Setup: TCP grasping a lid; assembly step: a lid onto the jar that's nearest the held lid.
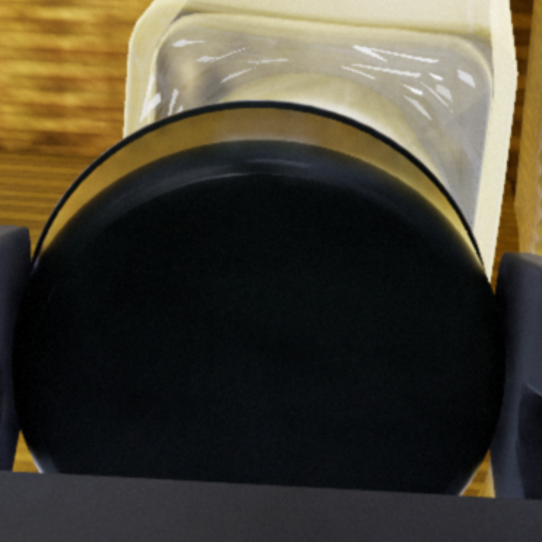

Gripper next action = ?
Swing the lid's rear end 7.6 deg left and 6.0 deg away from the camera, pivoting on its leading end. Shift the lid 1.6 mm right and 2.3 mm towards the camera. Then push it straight on.
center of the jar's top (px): (284, 284)
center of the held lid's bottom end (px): (256, 322)
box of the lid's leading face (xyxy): [25, 99, 488, 520]
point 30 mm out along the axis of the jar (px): (235, 458)
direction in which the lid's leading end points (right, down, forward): [0.01, -0.33, 0.94]
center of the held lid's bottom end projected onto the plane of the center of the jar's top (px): (263, 299)
